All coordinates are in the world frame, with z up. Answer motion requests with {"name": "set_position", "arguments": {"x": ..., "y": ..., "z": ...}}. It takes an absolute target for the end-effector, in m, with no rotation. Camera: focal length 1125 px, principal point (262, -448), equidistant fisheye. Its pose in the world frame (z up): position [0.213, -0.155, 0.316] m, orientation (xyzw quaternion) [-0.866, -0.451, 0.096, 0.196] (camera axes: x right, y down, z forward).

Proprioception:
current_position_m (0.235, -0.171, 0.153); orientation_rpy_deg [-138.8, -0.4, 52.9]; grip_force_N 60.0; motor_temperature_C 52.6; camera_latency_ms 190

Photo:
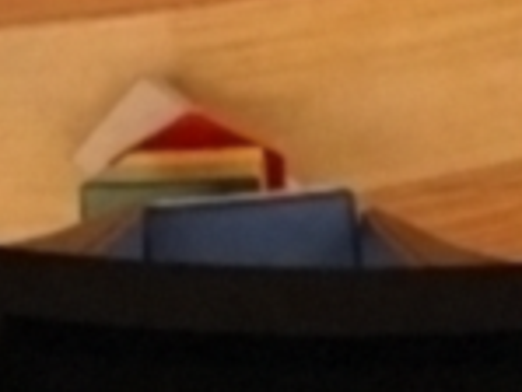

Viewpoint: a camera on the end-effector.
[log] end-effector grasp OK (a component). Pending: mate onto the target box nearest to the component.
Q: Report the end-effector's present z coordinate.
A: 0.153 m
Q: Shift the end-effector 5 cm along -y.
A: {"name": "set_position", "arguments": {"x": 0.235, "y": -0.221, "z": 0.153}}
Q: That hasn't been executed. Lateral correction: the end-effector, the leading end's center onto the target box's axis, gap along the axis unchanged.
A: {"name": "set_position", "arguments": {"x": 0.226, "y": -0.180, "z": 0.153}}
